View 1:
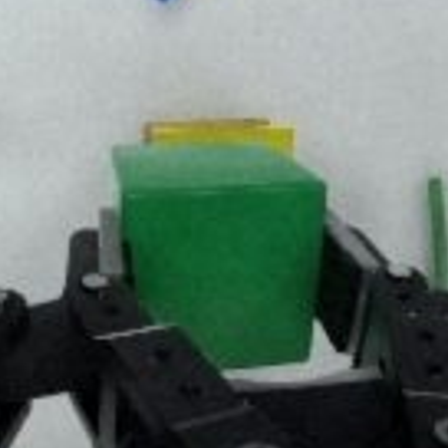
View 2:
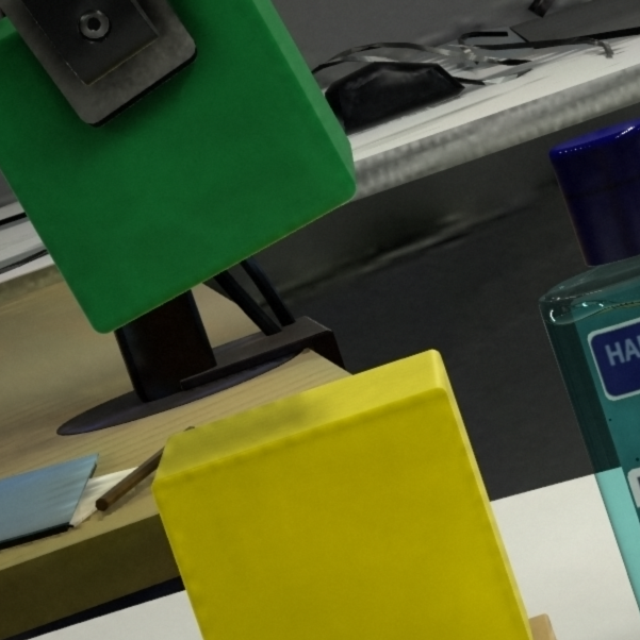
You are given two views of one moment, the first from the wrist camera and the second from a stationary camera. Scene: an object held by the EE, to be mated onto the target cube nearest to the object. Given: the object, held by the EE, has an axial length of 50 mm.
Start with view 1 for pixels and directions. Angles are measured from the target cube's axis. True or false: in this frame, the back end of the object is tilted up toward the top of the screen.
False
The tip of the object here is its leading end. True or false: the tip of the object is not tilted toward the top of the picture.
False
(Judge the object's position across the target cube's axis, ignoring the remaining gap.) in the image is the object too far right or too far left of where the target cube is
too far left
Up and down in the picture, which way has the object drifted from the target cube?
Down
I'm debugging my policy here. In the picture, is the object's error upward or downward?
Downward
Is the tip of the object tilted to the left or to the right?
The tip is tilted to the left.
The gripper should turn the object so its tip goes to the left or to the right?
So the tip goes to the right.
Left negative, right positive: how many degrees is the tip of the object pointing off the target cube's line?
-4.6°
